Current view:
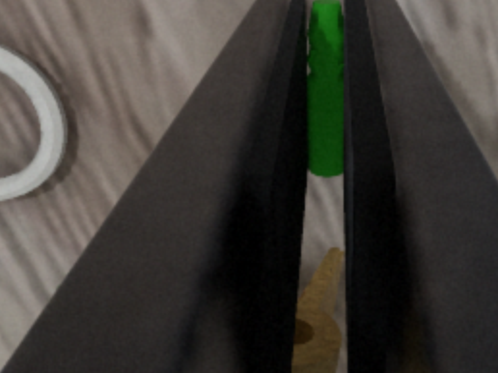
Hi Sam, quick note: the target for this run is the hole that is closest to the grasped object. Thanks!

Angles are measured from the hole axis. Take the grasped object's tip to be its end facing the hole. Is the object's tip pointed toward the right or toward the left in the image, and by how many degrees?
Toward the right, 8.2°
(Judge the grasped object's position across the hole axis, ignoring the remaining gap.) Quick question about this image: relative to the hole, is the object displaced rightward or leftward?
It's displaced rightward.
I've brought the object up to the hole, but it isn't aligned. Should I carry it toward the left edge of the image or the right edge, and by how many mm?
The left edge, 2 mm
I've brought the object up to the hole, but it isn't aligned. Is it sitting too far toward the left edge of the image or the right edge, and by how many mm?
The right edge, 2 mm
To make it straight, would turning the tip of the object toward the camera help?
Yes
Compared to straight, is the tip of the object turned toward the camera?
No
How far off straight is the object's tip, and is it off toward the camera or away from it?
9.9°, away from the camera
